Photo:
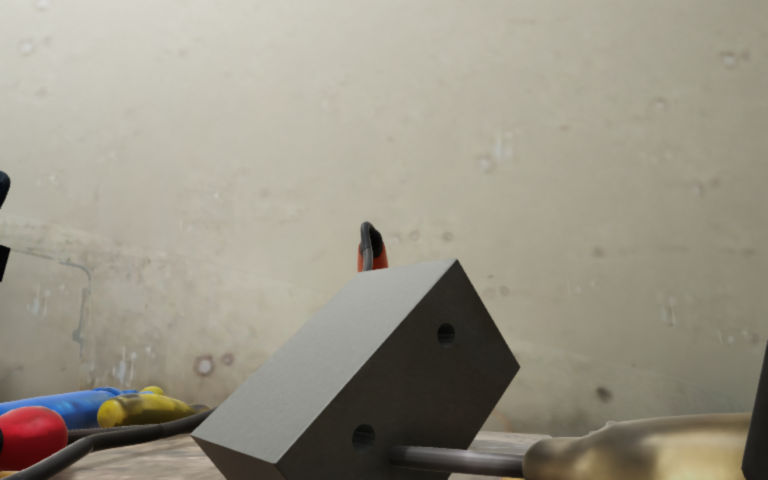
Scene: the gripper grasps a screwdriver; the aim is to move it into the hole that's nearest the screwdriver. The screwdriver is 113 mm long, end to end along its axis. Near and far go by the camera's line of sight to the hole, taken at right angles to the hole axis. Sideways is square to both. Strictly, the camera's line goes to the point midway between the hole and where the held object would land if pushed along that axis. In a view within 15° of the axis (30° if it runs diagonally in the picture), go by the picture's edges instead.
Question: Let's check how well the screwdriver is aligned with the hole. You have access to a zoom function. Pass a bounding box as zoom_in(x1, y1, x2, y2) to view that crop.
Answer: zoom_in(320, 300, 500, 480)
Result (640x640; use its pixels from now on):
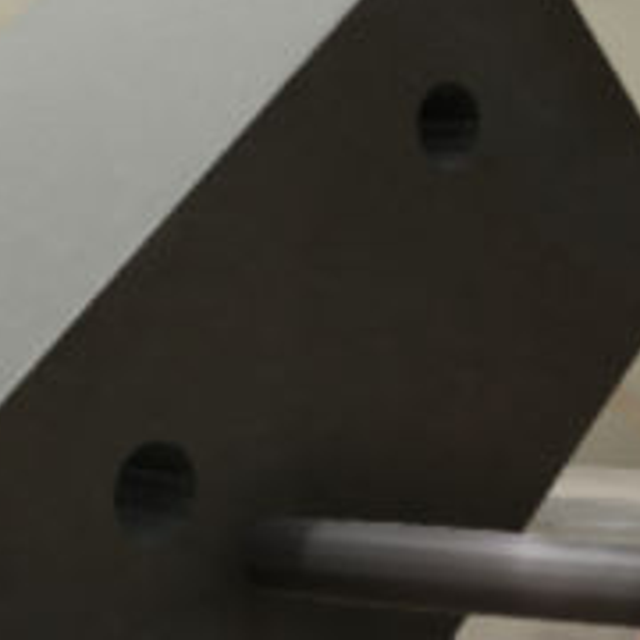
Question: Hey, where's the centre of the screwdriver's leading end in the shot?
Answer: (258, 554)
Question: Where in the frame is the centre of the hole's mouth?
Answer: (155, 491)
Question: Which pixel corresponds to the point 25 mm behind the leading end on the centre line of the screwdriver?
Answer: (566, 579)
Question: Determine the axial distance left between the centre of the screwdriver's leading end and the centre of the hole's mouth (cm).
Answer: 0.1 cm
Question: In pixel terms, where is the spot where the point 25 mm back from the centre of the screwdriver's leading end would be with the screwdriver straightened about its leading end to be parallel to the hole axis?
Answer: (547, 624)
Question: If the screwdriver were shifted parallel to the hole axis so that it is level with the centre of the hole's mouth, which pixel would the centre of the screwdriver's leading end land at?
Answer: (250, 552)
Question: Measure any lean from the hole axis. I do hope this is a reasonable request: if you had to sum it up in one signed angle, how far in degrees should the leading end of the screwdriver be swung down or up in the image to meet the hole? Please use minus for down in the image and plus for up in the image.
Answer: +5.8°
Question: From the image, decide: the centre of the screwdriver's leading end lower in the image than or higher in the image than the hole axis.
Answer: Lower
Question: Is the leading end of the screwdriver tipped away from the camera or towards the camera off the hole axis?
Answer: Towards
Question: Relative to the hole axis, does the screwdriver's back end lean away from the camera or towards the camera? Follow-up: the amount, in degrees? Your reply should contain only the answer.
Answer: Away, 2.8°
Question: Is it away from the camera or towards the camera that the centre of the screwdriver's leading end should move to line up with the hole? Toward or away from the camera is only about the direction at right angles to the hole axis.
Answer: Towards
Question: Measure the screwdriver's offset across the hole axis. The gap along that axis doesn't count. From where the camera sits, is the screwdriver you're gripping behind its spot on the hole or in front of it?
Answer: Behind
